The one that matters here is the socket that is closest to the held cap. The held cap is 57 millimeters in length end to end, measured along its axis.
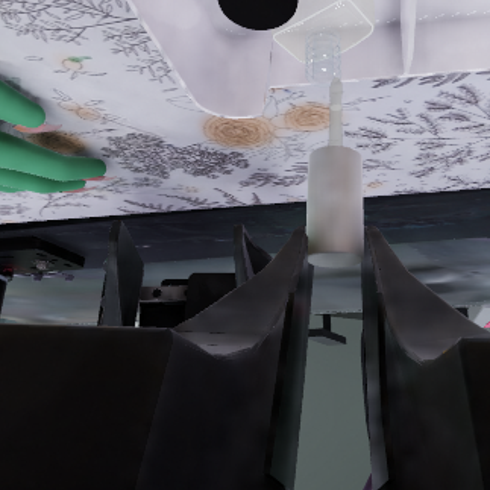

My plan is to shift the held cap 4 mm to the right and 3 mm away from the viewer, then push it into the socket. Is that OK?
Not yet. That move goes the wrong way. Shift the held cap 4 mm to the left and 3 mm away from the viewer. Then guide it straight in.
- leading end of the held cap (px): (336, 79)
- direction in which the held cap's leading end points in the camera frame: [0.01, -0.93, 0.36]
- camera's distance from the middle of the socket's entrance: 16.4 cm
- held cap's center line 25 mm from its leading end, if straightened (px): (337, 152)
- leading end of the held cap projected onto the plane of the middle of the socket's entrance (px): (335, 71)
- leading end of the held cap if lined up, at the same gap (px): (323, 85)
